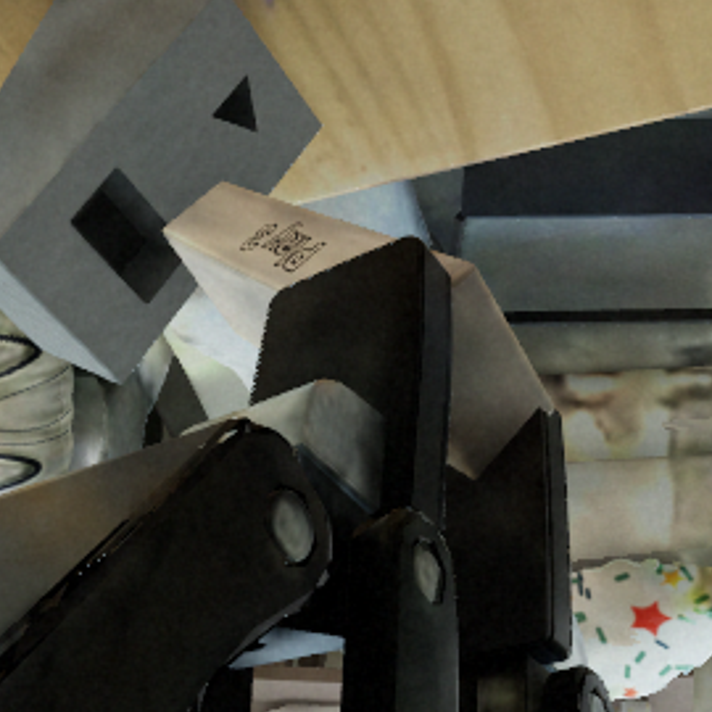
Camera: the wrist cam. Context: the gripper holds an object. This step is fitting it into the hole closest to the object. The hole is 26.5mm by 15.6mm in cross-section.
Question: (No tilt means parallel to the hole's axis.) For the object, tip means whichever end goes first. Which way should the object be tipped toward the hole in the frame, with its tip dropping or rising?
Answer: dropping
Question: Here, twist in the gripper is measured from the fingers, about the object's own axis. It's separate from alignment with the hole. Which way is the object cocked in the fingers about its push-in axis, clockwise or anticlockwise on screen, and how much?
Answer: clockwise, 8°
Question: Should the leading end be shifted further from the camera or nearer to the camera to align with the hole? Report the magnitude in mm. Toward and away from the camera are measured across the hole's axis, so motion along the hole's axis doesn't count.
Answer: Further, 0.2 mm
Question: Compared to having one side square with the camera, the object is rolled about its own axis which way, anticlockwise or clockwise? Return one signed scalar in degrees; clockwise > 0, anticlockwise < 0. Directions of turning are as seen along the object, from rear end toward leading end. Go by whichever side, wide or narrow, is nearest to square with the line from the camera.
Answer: +26
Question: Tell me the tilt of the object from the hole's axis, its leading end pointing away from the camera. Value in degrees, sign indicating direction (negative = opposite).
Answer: +13
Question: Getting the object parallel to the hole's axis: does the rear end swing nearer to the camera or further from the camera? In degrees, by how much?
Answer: Further, 13°
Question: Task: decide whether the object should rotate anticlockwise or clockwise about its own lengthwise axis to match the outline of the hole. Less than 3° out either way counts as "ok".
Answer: Anticlockwise
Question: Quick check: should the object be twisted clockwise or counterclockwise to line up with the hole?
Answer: counterclockwise
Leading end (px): (229, 258)
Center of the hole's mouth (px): (132, 237)
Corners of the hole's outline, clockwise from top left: (116, 165), (190, 250), (147, 305), (68, 222)
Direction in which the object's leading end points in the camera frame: [-0.46, -0.13, 0.88]
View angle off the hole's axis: 32°
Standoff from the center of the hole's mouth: 33.8 mm
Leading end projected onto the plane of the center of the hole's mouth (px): (131, 237)
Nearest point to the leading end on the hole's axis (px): (229, 258)
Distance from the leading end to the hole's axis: 0.2 mm
